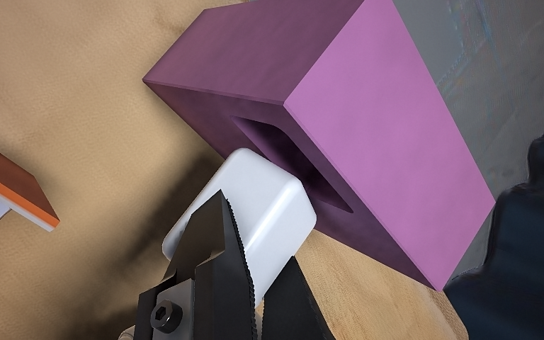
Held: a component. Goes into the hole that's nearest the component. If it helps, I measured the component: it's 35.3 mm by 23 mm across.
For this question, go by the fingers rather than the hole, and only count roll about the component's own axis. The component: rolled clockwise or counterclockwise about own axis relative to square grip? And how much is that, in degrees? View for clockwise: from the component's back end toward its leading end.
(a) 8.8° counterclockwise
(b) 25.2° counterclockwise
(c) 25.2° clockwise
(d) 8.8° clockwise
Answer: c
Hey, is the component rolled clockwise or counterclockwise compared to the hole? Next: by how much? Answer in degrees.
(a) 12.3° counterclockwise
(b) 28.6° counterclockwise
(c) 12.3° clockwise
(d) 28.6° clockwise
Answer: d
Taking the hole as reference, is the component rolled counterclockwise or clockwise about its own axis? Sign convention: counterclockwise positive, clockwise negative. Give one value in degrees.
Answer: -28.6
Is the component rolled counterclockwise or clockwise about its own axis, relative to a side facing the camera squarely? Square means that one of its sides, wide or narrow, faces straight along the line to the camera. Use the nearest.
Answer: counterclockwise
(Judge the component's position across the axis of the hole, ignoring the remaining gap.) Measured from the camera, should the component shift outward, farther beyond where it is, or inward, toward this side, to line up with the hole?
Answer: Inward
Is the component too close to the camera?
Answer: No.
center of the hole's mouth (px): (292, 165)
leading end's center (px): (284, 181)
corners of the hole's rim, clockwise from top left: (225, 113), (280, 126), (358, 216), (300, 192)
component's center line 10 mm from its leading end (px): (264, 207)
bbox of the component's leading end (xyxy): [242, 140, 320, 216]
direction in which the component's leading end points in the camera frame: [0.59, -0.78, 0.21]
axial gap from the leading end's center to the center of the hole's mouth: 1.9 mm
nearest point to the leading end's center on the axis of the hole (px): (287, 170)
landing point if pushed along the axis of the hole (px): (287, 176)
